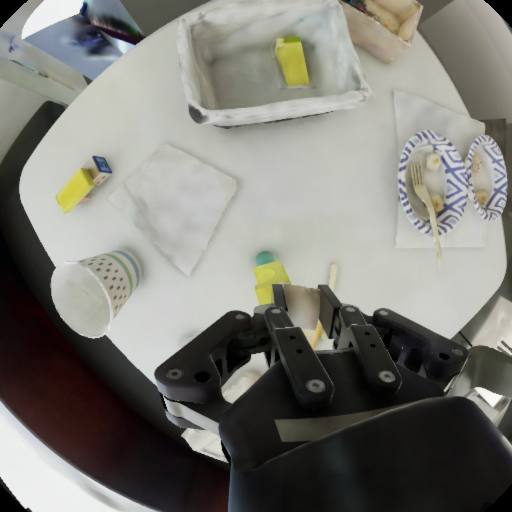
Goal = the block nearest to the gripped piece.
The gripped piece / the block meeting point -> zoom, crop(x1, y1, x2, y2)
crop(220, 250, 350, 380)
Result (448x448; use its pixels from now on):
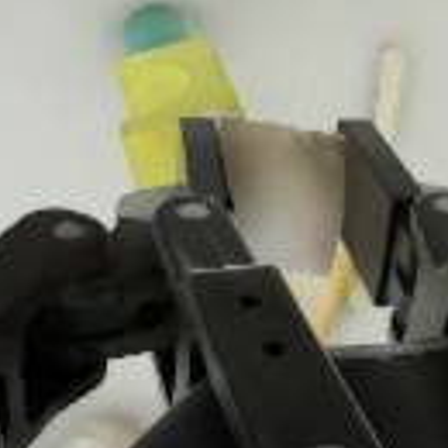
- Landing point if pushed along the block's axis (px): [246, 166]
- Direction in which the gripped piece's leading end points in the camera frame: [-0.02, 0.07, 1.00]

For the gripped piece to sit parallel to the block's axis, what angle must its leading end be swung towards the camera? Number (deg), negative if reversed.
18

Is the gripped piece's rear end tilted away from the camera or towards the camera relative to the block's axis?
Towards

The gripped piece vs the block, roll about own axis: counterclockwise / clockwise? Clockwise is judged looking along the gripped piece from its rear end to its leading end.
Clockwise

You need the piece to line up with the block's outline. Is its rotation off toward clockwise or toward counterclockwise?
It's off toward clockwise.
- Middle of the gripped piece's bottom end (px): [252, 181]
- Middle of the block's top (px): [196, 176]
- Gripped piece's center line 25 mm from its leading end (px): [274, 196]

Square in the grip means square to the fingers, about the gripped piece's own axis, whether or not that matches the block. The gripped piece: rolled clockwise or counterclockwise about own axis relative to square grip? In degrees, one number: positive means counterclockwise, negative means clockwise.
-10
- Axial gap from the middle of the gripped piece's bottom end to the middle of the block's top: 8.1 mm

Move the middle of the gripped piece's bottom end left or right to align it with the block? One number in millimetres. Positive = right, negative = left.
-12.1

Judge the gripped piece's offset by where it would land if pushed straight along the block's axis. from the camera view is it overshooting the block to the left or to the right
to the right
